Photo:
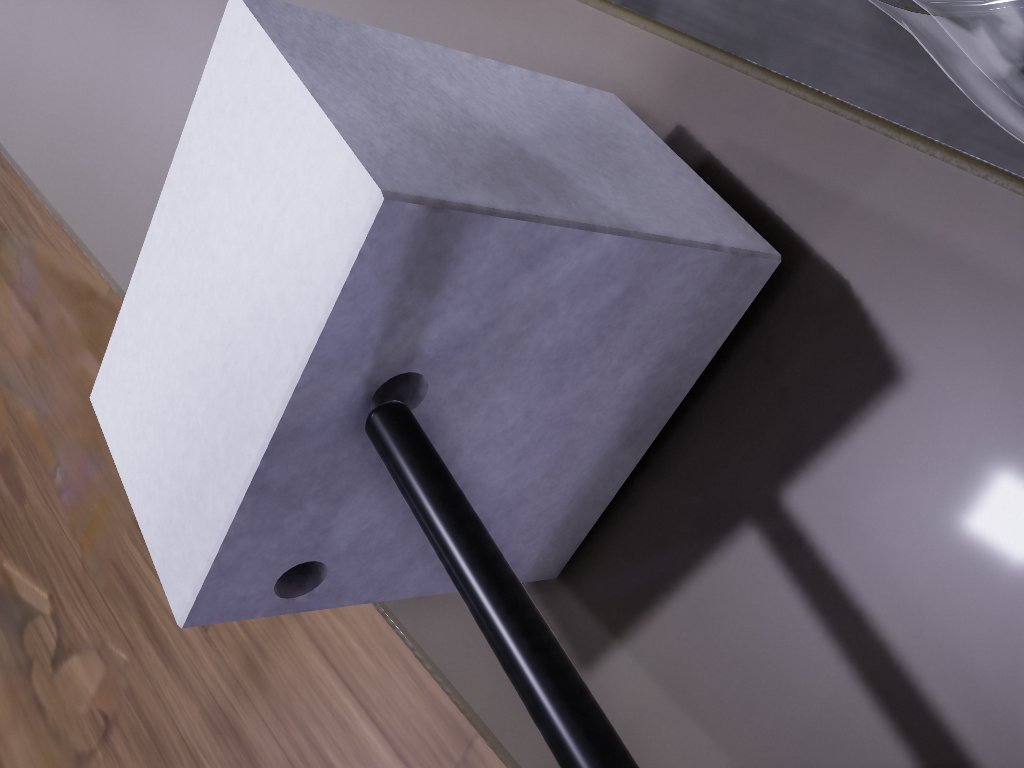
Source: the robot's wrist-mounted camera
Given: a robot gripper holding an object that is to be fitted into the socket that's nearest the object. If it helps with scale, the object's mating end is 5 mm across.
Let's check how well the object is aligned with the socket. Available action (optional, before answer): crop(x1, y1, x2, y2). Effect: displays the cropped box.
crop(200, 290, 570, 660)
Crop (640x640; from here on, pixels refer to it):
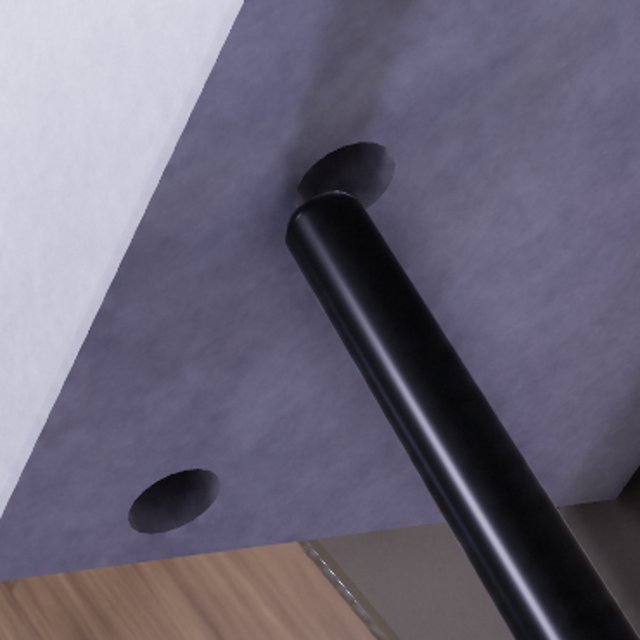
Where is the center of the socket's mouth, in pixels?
x=345, y=183
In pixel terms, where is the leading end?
x=316, y=212
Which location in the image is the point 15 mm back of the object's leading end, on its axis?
x=453, y=436
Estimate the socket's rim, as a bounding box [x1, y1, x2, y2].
[295, 142, 394, 223]
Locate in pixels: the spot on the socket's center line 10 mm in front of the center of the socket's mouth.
x=428, y=315
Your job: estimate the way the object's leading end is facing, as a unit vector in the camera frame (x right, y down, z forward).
[-0.51, -0.72, 0.47]
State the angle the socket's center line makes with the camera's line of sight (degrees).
52
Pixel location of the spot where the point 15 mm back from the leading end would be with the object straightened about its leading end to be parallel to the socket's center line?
x=443, y=422
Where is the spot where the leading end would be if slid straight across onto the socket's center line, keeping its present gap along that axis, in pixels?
x=354, y=197
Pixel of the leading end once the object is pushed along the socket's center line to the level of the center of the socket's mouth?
x=307, y=197
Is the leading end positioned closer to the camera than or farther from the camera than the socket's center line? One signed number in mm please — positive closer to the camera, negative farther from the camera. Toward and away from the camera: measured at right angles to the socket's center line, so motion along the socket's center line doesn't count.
1
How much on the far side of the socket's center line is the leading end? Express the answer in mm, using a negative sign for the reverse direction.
-1
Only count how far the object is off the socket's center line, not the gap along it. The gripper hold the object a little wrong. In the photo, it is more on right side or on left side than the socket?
Left side
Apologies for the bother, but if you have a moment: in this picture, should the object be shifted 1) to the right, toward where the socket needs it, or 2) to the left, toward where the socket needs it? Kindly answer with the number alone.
1
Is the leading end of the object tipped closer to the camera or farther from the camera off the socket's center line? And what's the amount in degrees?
7 degrees closer
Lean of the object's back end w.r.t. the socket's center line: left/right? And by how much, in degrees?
0 degrees
